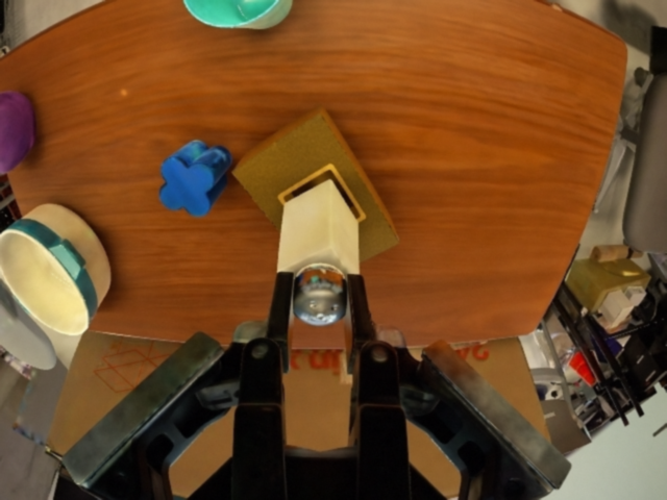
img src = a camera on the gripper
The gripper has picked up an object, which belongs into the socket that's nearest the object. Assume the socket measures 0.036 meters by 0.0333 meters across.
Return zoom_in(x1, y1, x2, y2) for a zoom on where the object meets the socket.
zoom_in(190, 100, 430, 340)
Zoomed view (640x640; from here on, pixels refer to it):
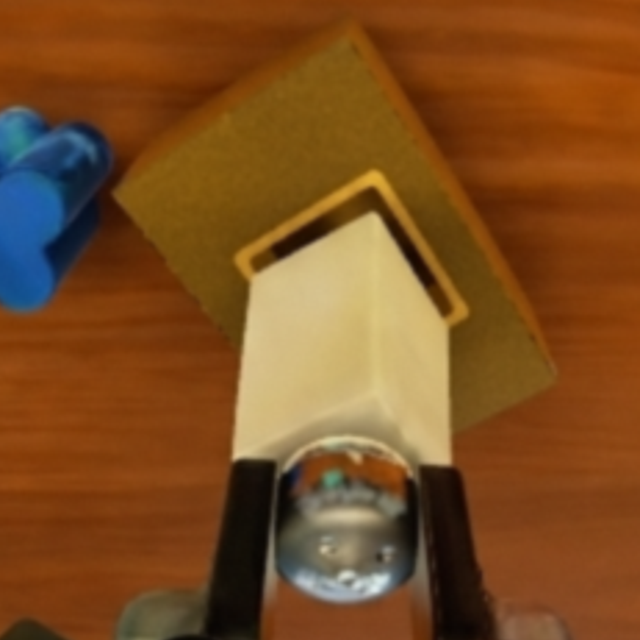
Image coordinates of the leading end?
(351, 301)
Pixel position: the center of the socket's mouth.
(353, 285)
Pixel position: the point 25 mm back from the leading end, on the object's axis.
(349, 367)
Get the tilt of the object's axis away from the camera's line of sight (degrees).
31
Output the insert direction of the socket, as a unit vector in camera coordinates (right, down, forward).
[-0.02, -0.56, 0.83]
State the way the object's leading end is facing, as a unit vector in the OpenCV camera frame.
[-0.02, -0.61, 0.79]
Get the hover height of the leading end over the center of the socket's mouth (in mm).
2.2
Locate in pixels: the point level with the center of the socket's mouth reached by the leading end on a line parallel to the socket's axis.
(351, 296)
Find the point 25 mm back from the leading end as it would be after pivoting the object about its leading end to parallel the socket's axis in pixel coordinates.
(350, 359)
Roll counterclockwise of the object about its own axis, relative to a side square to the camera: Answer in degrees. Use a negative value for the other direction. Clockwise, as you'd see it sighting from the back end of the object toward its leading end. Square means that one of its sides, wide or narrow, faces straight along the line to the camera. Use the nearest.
+32
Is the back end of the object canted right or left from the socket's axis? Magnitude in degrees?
0 degrees
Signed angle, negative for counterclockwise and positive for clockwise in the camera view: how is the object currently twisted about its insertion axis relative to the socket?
2°
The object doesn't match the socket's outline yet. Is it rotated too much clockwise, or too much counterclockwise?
It's rotated too much clockwise.
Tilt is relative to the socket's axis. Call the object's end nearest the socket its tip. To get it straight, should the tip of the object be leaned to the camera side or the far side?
Lean it 4° to the far side.
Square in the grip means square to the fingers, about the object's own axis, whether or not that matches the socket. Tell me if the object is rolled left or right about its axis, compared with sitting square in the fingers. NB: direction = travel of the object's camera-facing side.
left
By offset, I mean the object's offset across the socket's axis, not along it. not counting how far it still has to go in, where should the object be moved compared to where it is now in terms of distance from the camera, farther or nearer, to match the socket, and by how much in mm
nearer, 2.8 mm
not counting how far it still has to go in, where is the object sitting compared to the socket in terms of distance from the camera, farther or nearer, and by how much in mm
farther, 2.8 mm
